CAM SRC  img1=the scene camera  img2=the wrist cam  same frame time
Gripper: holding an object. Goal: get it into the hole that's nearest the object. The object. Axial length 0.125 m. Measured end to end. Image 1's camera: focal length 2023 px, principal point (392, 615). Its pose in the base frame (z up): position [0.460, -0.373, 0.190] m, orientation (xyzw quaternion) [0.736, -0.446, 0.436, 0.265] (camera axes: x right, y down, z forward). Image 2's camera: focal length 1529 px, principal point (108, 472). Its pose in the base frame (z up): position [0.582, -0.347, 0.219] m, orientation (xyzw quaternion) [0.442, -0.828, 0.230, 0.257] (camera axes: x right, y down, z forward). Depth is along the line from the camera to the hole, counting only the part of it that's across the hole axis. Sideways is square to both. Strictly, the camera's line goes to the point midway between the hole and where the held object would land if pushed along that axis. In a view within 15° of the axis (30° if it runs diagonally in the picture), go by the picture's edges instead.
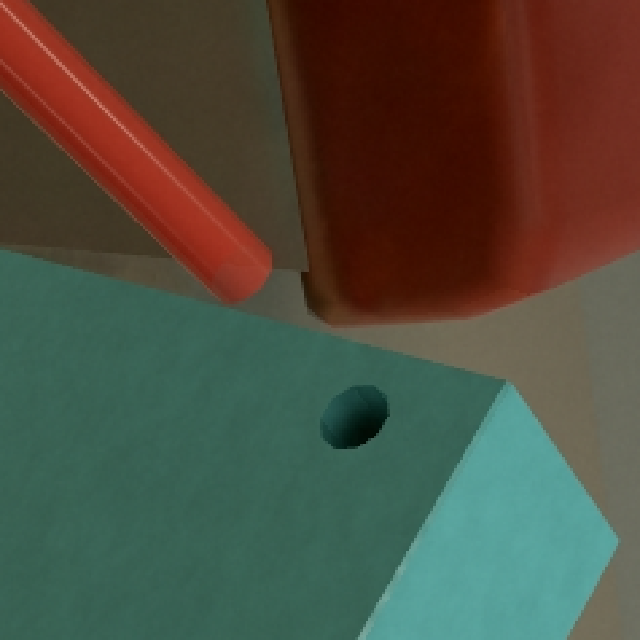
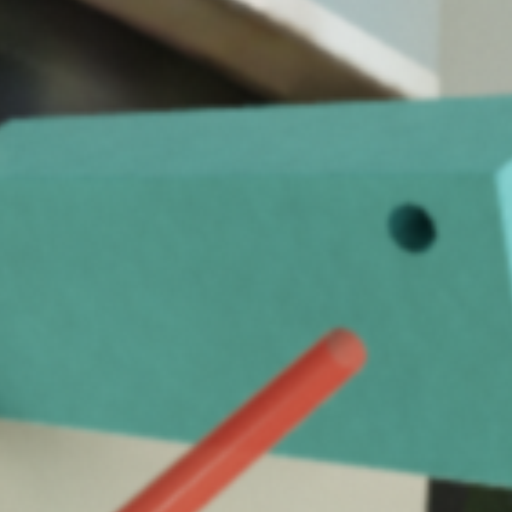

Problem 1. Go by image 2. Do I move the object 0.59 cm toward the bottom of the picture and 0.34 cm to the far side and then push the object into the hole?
Not yet. That move goes the wrong way. Swing the object's tail end 5.3° to the near side, pivoting on its leading end. Shift the object 0.59 cm toward the top of the picture and 0.34 cm to the far side. Then guide it straight in.

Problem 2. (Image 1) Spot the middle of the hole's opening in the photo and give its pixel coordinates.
(354, 416)

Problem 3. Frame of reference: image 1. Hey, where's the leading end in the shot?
(242, 273)

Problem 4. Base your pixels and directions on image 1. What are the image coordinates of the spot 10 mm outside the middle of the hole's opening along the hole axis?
(302, 353)

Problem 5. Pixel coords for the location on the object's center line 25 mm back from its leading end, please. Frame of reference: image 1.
(31, 63)

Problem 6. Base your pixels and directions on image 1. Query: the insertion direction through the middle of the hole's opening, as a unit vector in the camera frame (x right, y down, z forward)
[0.42, 0.46, 0.78]

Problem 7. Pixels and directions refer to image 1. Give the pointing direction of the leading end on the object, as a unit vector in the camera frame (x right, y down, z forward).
[0.51, 0.43, 0.74]

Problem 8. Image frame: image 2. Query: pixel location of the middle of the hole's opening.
(411, 228)

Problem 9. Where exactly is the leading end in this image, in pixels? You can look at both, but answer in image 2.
(346, 348)

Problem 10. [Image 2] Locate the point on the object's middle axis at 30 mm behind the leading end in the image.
(179, 493)

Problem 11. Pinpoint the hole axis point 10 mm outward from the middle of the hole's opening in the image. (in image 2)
(370, 262)

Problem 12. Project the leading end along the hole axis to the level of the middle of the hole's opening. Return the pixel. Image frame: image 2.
(459, 250)

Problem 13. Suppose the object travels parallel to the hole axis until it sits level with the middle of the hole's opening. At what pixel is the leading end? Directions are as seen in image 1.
(393, 459)

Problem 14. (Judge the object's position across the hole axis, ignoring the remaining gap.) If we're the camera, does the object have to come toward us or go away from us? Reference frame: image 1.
away from us

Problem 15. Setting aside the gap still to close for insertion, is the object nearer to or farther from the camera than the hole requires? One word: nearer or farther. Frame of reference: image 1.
nearer
